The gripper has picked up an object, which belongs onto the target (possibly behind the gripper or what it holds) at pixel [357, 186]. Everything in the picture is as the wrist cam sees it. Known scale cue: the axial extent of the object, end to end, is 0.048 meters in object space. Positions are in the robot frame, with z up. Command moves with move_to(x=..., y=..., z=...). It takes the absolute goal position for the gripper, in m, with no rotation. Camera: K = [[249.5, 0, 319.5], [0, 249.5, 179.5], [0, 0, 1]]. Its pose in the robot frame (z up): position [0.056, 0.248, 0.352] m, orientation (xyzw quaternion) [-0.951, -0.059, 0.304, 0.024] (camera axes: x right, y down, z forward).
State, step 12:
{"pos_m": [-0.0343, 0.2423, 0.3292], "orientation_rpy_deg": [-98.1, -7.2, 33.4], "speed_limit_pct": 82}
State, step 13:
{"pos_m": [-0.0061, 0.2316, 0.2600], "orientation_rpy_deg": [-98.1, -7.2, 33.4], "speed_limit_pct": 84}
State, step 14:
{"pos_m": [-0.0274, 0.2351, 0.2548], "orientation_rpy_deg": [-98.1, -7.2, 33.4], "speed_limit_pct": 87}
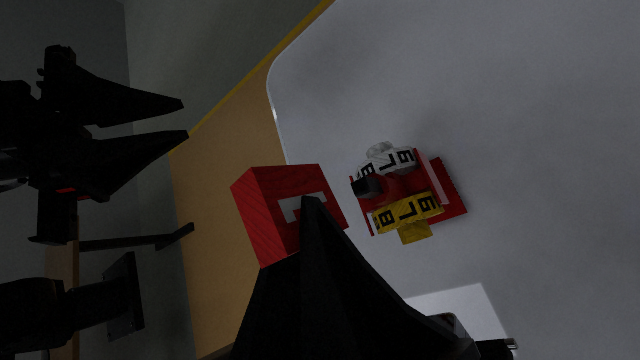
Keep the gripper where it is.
move_to(x=-0.0274, y=0.2351, z=0.2548)

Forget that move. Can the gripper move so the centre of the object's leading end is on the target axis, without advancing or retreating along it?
move_to(x=-0.0240, y=0.2464, z=0.2548)

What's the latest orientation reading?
[-98.1, -7.2, 33.4]
